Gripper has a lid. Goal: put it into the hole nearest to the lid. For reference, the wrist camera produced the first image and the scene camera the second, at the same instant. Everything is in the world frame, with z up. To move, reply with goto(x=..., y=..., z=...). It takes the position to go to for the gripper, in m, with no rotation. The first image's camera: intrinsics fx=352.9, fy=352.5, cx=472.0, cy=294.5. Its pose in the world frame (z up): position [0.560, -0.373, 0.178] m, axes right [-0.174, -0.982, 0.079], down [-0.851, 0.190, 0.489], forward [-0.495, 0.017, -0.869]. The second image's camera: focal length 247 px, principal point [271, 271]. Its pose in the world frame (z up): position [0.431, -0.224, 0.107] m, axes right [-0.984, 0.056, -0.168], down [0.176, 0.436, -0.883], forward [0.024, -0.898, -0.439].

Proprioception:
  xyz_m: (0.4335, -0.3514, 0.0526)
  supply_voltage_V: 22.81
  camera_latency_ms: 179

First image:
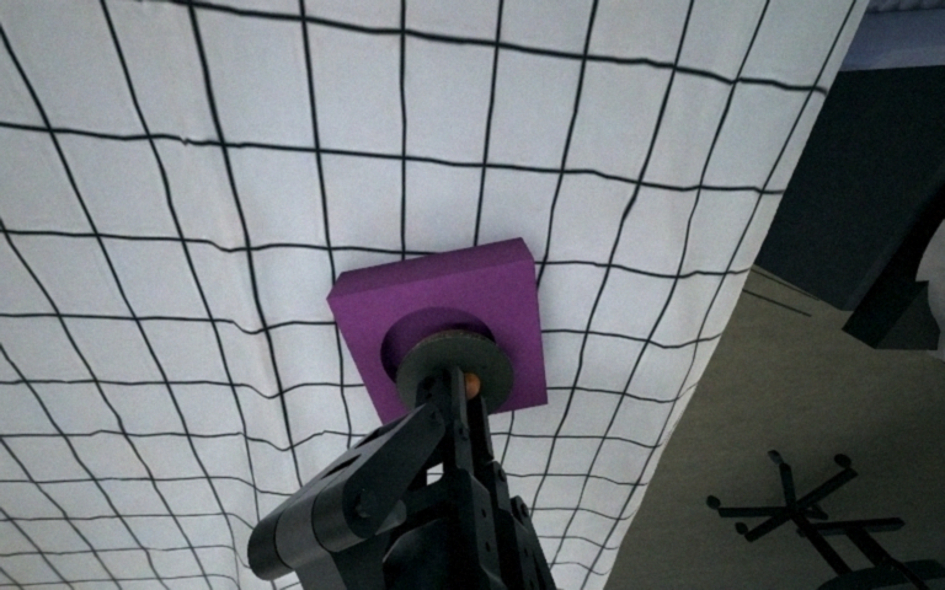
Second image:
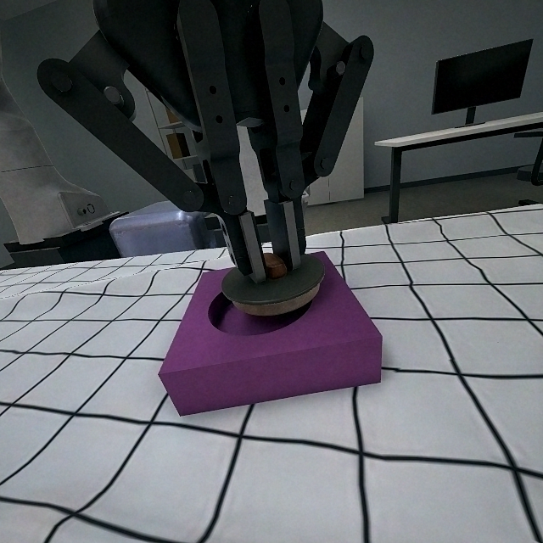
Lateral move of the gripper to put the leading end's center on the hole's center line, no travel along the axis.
goto(x=0.4432, y=-0.3453, z=0.0526)

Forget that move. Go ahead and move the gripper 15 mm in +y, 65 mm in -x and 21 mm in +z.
goto(x=0.3685, y=-0.3364, z=0.0736)
